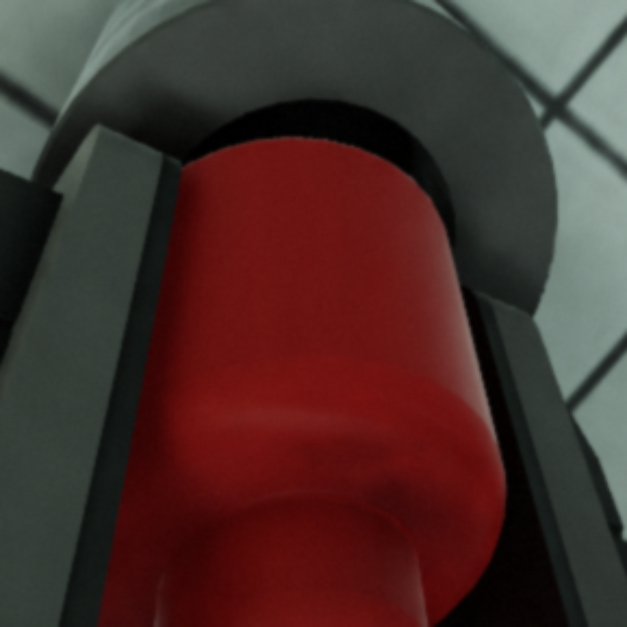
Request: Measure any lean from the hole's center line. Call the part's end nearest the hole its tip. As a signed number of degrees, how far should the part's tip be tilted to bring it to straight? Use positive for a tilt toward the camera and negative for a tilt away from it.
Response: -13°

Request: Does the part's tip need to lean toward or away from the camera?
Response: It needs to lean away from the camera.

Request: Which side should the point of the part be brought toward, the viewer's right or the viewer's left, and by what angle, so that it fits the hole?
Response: The viewer's left, 6°

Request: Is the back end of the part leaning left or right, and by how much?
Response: Left, 6°

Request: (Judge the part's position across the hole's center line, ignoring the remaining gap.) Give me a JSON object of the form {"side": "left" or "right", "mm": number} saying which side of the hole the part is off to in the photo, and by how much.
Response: {"side": "left", "mm": 2.2}

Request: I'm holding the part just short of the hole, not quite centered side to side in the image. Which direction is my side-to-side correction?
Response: Rightward.

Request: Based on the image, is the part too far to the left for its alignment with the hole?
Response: Yes

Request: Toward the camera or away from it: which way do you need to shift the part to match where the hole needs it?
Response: Away

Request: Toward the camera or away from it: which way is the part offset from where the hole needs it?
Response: Toward

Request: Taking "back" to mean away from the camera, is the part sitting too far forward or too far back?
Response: too far forward
